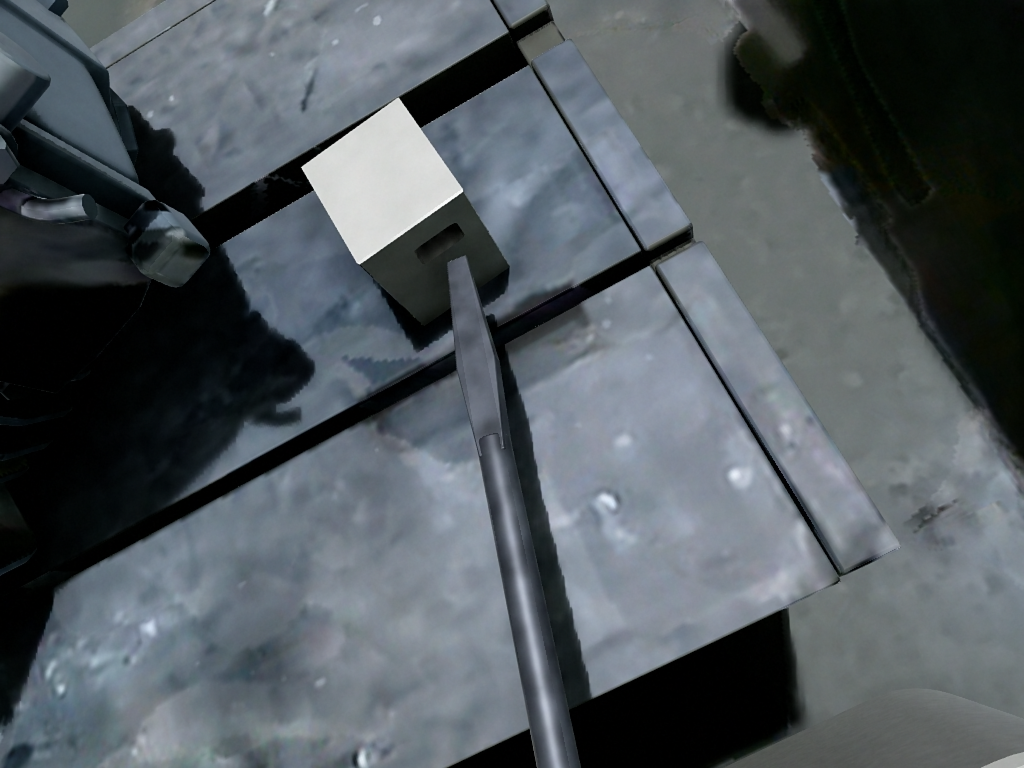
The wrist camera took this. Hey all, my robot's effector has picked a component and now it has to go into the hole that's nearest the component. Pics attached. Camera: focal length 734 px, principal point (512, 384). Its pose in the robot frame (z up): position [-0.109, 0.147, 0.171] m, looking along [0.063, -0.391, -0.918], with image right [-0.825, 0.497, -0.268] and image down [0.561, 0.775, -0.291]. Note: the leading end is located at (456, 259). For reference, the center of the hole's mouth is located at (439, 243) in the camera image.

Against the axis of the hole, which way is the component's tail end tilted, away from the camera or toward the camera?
Toward
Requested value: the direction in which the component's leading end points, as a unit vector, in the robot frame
[-0.28, -0.94, -0.16]
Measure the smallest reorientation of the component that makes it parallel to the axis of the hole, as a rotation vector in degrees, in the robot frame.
[-10, 0, 17]
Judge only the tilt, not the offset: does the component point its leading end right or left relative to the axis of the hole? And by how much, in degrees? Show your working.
Leading end at (456, 259)
50 mm back along its center line: (494, 448)
If it were straight, that would be at (569, 429)
The difference has a component of 71.0 px left
At about 4.89 px/mm, that's 71.0 / 4.89 = 14.5 mm
Its tail end leans asin(14.5 / 50) = 17° that way, so its leading end points right
So: Right, 17°
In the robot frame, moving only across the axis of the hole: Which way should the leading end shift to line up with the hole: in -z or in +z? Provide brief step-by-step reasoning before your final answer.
Move right ≈ -1.4 mm, along [-1.00, 0.00, -0.04]
Move away from the camera ≈ -3.1 mm, along [0.04, 0.00, -1.00]
z: -1.4 × -0.04 + -3.1 × -1.0 = 3.2 mm
So: +z
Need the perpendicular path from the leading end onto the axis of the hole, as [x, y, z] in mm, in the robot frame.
[1.3, 0.0, 3.1]
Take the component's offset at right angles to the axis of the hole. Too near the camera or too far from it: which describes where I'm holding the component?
Too far from it.
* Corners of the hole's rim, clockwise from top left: (411, 251), (455, 221), (466, 236), (423, 265)
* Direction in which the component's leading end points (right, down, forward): [-0.19, -0.84, 0.50]
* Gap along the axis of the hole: 4.2 mm
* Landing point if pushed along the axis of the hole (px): (448, 246)
